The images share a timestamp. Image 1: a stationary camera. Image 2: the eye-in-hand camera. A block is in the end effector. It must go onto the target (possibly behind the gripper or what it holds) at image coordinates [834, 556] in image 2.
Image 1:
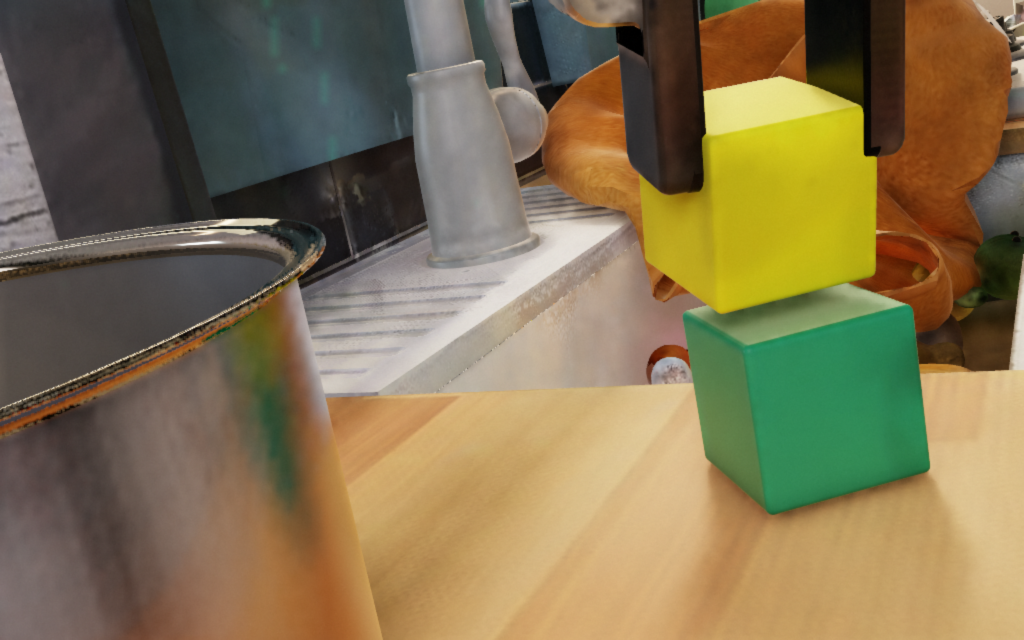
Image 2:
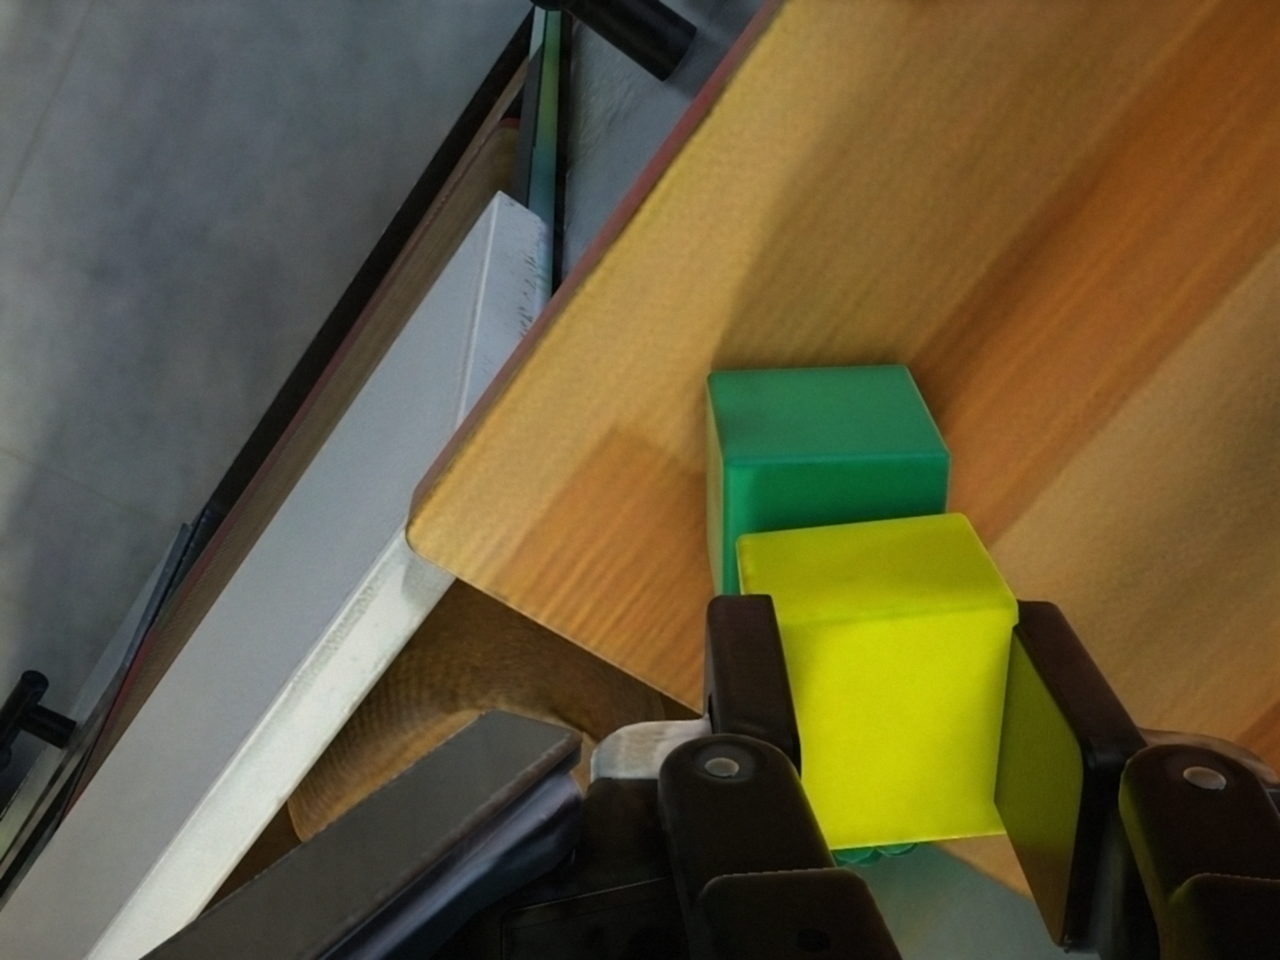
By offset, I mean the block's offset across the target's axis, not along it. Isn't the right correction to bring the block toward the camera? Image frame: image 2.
Yes
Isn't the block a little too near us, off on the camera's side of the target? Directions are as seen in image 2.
No
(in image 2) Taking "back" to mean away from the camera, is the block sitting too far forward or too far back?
too far back
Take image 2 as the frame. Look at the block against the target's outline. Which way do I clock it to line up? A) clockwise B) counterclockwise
A
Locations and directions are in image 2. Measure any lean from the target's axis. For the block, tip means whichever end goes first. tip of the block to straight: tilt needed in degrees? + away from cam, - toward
-10.0°
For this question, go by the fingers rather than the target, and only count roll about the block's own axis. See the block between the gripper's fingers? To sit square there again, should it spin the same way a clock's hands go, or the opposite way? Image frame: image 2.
It should spin the same way as a clock's hands, by 7.8°.
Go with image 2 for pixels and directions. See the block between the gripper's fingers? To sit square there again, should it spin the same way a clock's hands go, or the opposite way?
It should spin the same way as a clock's hands, by 7.8°.
